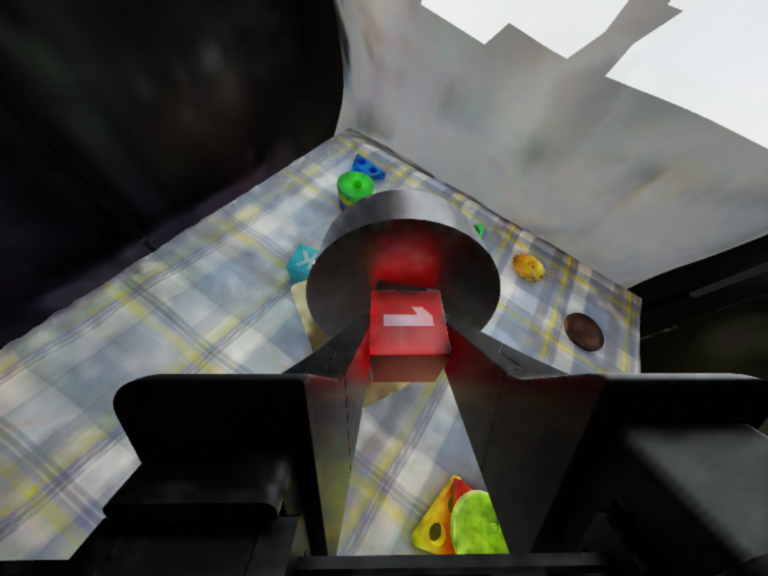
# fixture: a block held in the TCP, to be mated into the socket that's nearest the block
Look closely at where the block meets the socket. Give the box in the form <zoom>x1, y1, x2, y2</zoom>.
<zoom>320, 240, 490, 410</zoom>
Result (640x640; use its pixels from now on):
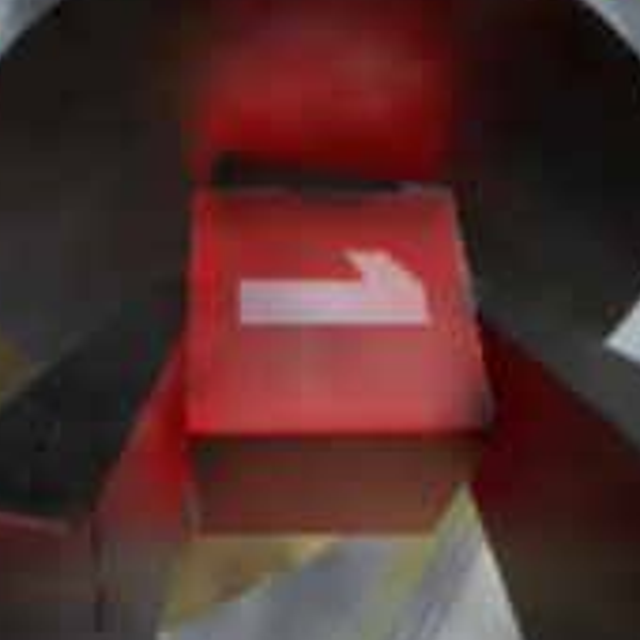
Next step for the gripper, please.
Swing the block's tail end 11 degrees toward the camera, pivoting on its leading end. Twist it 11 degrees clockwise, as seen from its tail end. Move the block 0.7 mm left and 2.7 mm away from the camera. Then slide it straight in.
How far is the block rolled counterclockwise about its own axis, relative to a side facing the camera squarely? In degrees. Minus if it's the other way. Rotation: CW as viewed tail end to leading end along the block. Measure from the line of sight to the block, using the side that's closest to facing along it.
-7
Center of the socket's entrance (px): (307, 258)
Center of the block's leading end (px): (313, 262)
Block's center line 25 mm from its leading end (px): (325, 453)
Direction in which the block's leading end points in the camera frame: [-0.01, -0.78, 0.63]
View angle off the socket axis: 45 degrees
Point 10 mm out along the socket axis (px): (310, 315)
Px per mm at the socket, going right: 7.6
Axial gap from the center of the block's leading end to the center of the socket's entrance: 3.5 mm
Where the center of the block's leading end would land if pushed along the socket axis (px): (311, 243)
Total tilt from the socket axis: 11 degrees
